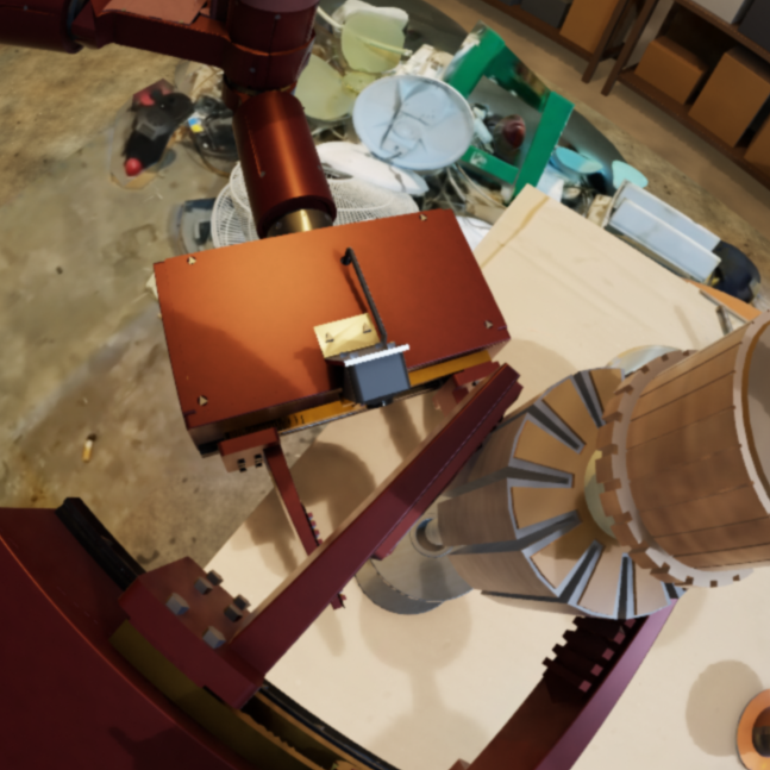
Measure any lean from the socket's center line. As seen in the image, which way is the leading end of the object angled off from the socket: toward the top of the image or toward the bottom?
top
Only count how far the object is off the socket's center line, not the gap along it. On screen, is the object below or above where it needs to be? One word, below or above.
below
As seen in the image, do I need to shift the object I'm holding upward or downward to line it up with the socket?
upward
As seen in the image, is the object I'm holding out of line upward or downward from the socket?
downward
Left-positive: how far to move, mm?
-2.6 mm
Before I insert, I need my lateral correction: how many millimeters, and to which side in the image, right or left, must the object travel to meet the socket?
2.6 mm, right
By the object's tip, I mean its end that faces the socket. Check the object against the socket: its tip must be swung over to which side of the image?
Right
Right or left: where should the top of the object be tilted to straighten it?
left
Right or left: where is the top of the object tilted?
right
